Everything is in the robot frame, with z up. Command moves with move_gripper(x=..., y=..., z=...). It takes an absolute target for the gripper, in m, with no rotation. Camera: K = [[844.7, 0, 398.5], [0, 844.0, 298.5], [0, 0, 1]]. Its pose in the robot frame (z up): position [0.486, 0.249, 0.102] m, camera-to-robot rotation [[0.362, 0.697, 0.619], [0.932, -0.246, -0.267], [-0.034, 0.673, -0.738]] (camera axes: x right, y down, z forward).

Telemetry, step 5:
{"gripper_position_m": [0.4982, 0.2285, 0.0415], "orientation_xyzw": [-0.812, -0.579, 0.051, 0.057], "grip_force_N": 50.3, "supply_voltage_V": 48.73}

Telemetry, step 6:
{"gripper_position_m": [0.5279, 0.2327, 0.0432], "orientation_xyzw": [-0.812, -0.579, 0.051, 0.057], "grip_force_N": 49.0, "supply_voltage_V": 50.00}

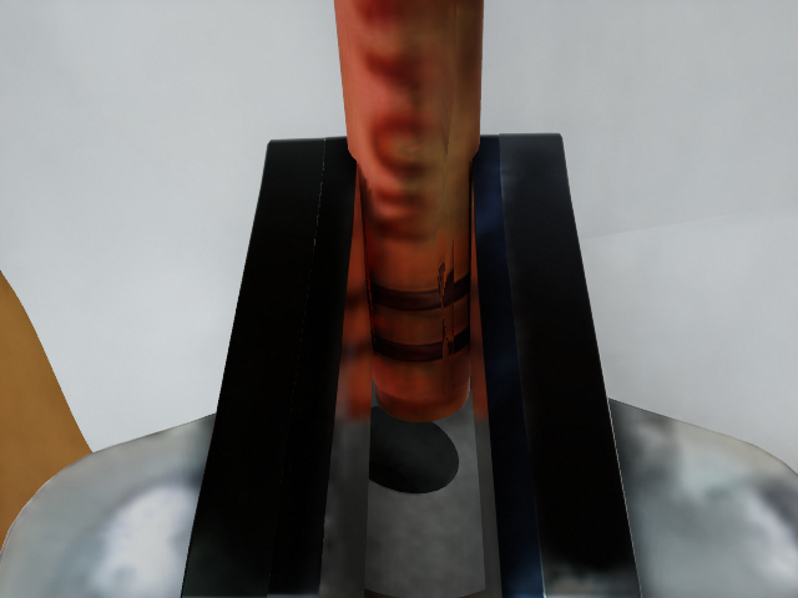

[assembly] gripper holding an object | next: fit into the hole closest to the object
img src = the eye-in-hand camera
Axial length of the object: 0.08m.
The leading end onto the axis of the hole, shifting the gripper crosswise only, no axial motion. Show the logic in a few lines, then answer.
Now at [0.5279, 0.2327, 0.0432]
Move by [-0.0001, -0.0001, 0.0021]
x: 0.5279 - 0.0001 = 0.5278
y: 0.2327 - 0.0001 = 0.2326
z: 0.0432 + 0.0021 = 0.0453
=> move_gripper(x=0.5278, y=0.2326, z=0.0453)
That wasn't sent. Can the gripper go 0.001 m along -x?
move_gripper(x=0.5269, y=0.2327, z=0.0432)
